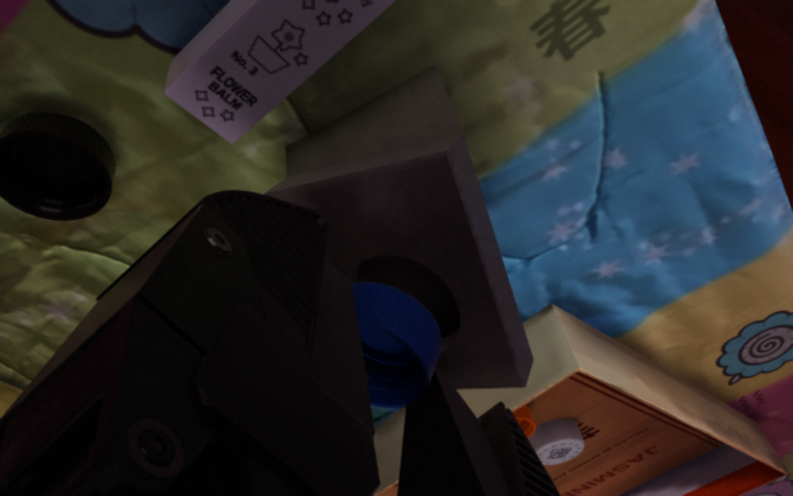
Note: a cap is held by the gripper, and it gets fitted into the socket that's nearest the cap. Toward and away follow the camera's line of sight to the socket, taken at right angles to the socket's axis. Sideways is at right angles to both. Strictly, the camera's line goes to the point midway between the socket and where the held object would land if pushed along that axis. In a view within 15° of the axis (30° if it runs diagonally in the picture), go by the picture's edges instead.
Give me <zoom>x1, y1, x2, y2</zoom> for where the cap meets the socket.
<zoom>260, 200, 510, 450</zoom>
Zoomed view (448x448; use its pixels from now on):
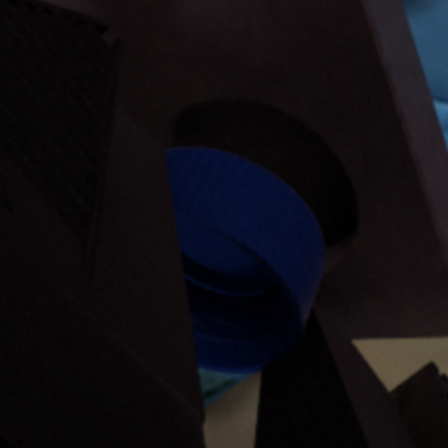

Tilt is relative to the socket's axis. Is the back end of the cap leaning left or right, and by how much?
Right, 5°

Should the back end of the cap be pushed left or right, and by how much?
Left, 5°

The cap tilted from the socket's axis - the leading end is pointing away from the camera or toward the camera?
Toward

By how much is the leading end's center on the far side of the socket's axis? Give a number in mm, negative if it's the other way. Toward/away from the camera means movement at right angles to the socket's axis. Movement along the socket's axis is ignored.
-2

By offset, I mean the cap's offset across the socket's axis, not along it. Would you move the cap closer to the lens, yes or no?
No

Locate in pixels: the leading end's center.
(225, 223)

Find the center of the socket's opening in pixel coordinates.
(251, 195)

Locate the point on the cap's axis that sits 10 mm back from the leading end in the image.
(200, 274)

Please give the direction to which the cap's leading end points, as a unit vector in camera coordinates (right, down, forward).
[0.34, -0.61, 0.71]

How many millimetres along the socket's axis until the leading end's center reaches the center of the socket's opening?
10 mm

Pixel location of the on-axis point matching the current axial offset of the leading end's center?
(225, 234)

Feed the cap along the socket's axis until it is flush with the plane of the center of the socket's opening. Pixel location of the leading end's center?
(251, 184)

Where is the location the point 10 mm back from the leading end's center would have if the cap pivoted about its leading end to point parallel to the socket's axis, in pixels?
(198, 265)
